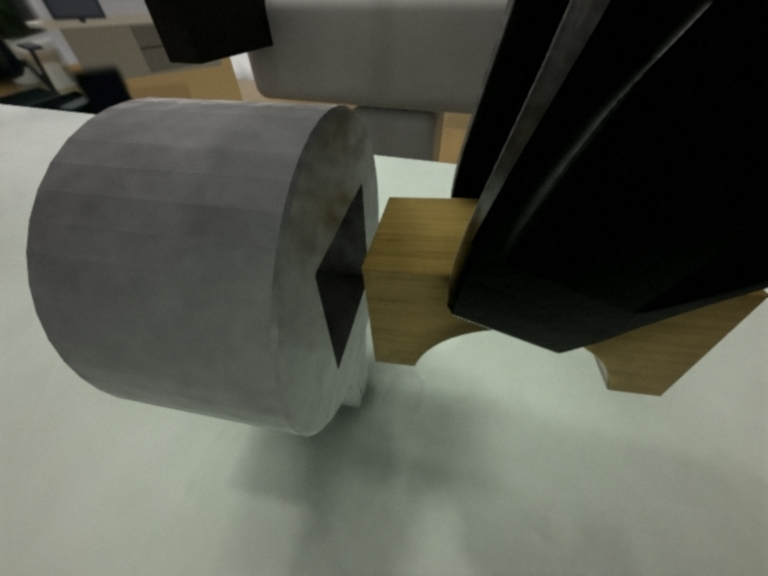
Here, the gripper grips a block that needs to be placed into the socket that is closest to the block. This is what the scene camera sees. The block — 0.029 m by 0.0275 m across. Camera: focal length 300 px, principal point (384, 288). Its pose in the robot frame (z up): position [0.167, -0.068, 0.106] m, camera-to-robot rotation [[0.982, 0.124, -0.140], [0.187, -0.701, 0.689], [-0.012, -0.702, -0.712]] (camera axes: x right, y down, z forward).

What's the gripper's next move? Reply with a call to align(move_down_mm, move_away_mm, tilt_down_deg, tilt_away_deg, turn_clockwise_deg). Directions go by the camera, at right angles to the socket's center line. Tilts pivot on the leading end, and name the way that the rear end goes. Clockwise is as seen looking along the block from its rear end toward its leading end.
align(0.6, -2.8, 3, 2, -4)
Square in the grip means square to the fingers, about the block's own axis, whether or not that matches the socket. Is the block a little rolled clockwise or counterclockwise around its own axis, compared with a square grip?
clockwise
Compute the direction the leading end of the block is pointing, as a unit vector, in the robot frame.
[-1.00, -0.01, -0.06]
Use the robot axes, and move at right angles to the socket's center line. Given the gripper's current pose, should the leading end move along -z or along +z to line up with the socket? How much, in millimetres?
+z, 1.5 mm
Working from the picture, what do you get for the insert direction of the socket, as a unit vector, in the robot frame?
[-1.00, 0.00, 0.00]
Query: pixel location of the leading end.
(382, 277)
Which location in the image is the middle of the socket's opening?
(350, 276)
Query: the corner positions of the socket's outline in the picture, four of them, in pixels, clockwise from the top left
(362, 181), (368, 276), (338, 370), (314, 274)
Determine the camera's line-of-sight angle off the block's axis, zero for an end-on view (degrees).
79.2 degrees
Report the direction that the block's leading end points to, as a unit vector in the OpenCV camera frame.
[-0.98, -0.08, 0.18]
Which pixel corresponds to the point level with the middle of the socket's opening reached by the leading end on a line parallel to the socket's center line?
(353, 274)
